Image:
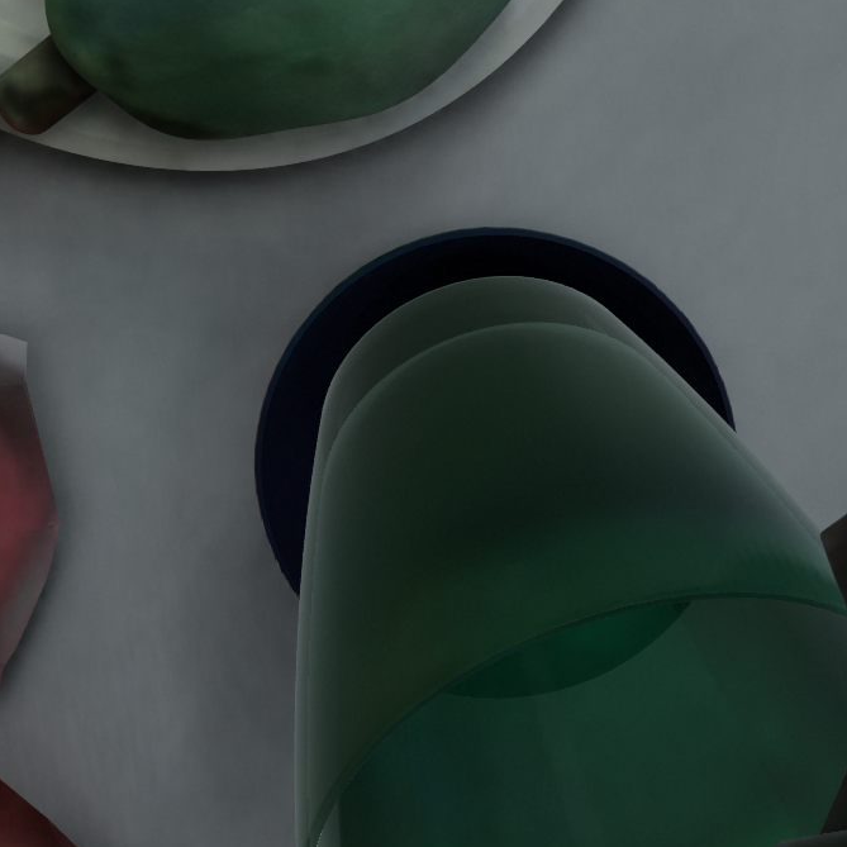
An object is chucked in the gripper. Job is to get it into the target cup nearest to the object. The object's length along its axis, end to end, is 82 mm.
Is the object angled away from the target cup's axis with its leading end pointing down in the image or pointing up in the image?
up

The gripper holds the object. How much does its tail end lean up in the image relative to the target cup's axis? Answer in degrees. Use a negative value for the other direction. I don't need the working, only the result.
-24

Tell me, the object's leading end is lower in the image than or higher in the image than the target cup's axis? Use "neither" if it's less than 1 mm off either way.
higher

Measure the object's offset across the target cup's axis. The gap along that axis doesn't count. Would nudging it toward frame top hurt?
Yes

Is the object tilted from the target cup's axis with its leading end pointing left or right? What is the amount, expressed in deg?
10° left

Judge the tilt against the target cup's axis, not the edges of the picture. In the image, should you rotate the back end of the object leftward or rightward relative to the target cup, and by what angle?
Leftward, 10°

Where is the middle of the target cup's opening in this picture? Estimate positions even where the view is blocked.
(502, 474)

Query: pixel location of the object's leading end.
(486, 418)

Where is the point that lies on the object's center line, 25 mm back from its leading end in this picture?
(527, 522)

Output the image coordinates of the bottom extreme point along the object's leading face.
(476, 545)

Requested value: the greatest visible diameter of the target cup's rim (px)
465

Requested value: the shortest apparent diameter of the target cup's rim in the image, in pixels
446

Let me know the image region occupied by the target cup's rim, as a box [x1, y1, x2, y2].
[265, 237, 730, 688]

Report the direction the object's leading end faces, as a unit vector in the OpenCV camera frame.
[-0.30, -0.68, 0.67]

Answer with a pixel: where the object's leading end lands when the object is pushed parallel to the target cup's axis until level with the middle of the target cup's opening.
(482, 402)

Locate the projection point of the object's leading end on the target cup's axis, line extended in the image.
(507, 492)
